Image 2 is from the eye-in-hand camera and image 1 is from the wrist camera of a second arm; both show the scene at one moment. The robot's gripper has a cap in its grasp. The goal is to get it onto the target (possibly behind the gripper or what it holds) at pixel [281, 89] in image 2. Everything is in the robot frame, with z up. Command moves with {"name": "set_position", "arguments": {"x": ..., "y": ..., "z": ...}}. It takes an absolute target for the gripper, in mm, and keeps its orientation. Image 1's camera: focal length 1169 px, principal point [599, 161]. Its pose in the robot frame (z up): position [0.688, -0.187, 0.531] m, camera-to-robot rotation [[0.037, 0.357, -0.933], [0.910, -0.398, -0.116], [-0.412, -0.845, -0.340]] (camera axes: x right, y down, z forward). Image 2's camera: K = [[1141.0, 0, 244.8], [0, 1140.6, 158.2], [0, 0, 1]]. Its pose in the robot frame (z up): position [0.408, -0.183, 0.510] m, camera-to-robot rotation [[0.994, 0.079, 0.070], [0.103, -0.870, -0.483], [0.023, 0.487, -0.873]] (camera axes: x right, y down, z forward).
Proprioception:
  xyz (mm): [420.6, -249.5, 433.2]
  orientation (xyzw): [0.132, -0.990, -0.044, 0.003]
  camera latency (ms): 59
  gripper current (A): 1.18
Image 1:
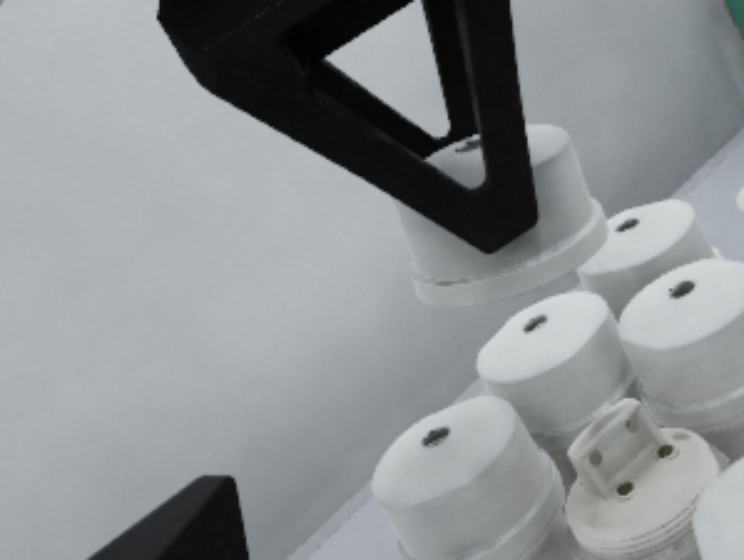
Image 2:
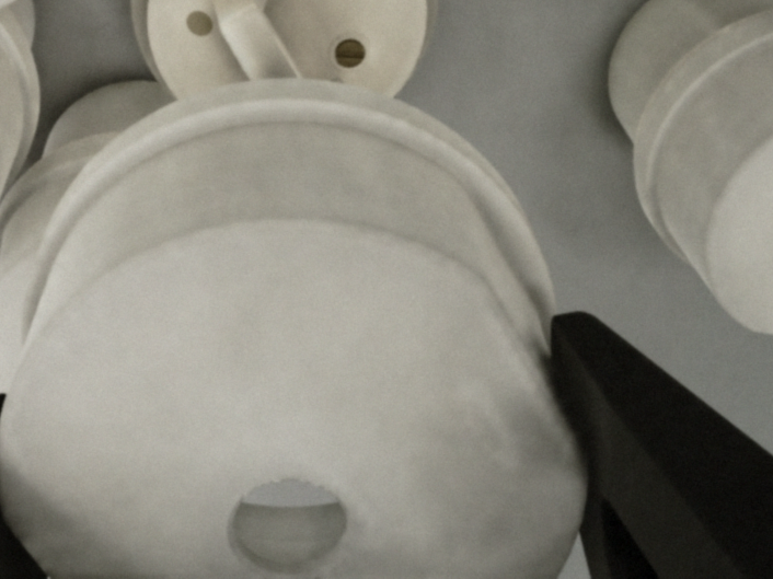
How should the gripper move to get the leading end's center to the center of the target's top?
{"name": "set_position", "arguments": {"x": 422.6, "y": -248.9, "z": 381.1}}
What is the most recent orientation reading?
[0.132, -0.990, -0.044, 0.003]
